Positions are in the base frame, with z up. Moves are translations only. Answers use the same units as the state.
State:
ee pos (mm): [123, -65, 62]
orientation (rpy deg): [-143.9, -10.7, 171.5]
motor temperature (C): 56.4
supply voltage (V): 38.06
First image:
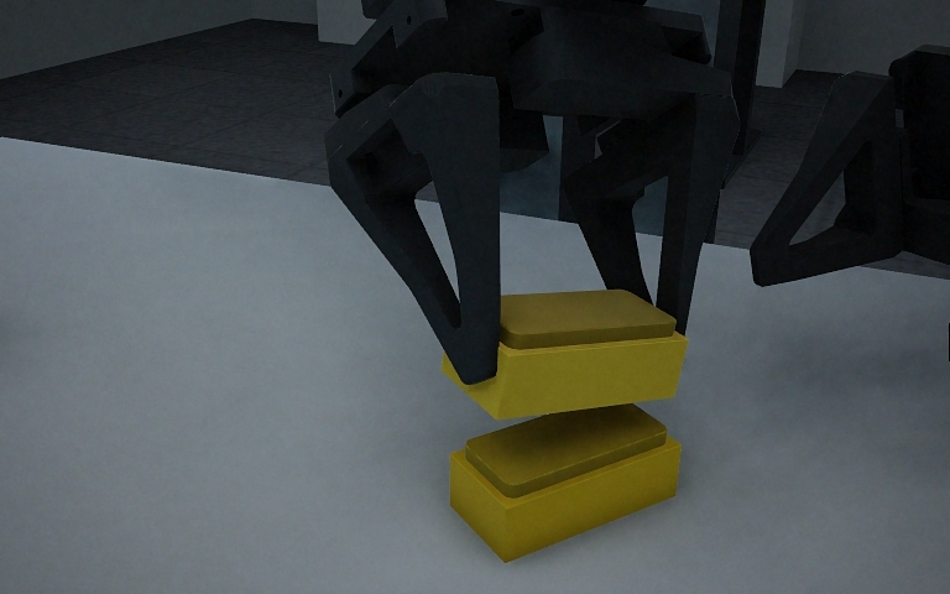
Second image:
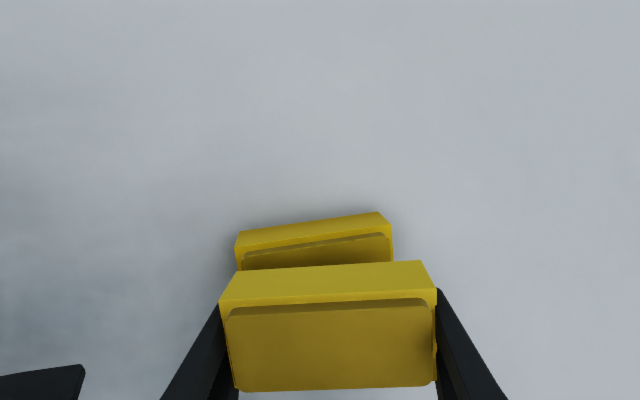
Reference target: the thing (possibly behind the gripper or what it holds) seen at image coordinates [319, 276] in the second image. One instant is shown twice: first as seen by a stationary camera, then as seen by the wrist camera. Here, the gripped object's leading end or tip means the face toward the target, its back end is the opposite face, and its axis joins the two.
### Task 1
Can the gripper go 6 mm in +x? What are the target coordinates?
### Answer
[129, -65, 62]

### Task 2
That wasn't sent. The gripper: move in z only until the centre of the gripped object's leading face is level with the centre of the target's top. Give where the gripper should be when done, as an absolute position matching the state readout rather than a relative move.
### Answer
[123, -65, 46]
